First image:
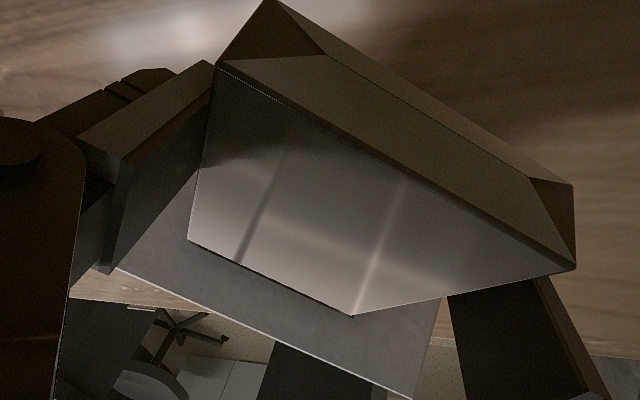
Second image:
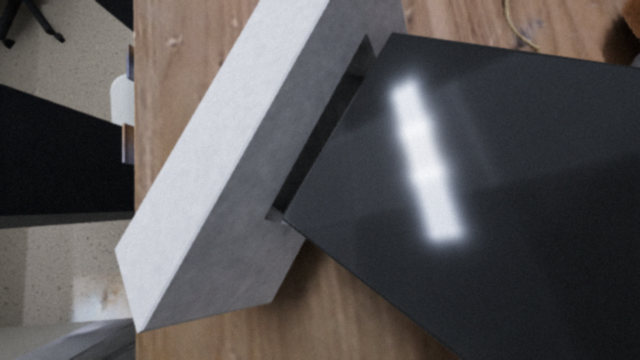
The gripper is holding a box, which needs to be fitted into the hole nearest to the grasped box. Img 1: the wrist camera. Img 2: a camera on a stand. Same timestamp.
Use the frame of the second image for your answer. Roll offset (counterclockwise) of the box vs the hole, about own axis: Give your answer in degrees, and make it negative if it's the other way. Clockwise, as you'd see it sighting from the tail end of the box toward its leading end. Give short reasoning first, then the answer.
Across its leading end, its midline runs from (292, 218) to (391, 53)
Matched to the hole, that would run from (292, 218) to (391, 54)
So it's rolled about 1° counterclockwise
So: 1
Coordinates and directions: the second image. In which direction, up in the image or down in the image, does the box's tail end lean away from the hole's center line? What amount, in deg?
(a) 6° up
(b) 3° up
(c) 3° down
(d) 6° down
d
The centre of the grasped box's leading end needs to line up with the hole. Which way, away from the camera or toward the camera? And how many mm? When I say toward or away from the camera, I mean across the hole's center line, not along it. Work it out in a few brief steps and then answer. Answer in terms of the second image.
Leading end at (342, 135), hole at (331, 139)
Gap along the axis ≈ 5.0 mm
Pushed straight in, it lands at (331, 132)
Its miss has a component of 2.2 px toward the camera
Scale that way ≈ 1.66 px/mm
Offset = 2.2 / 1.66 = 1.3 mm
So: 1.3 mm away
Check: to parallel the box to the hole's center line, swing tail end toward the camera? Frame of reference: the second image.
yes
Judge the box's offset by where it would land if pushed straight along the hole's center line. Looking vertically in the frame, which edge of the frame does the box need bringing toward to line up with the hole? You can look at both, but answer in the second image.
The bottom edge
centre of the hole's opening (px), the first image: (285, 255)
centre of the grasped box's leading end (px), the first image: (281, 257)
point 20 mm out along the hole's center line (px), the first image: (295, 249)
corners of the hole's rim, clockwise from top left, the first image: (216, 191), (371, 267), (353, 319), (187, 242)
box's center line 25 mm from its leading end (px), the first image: (302, 239)
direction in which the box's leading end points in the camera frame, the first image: [-0.37, 0.37, 0.85]
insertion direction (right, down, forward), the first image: [-0.26, 0.26, 0.93]
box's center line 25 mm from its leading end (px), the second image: (411, 166)
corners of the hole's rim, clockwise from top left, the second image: (366, 32), (383, 78), (303, 228), (263, 219)
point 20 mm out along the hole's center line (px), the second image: (380, 155)
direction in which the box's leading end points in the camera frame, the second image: [-0.77, -0.45, 0.45]
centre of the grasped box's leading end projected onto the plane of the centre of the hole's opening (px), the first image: (279, 258)
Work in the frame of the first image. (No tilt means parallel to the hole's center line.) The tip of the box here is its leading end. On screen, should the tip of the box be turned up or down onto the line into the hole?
up
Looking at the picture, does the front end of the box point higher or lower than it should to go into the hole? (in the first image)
lower
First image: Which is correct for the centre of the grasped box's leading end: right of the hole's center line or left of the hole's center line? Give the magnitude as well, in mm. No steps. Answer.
2.4 mm left
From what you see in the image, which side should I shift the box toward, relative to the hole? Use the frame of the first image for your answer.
The right
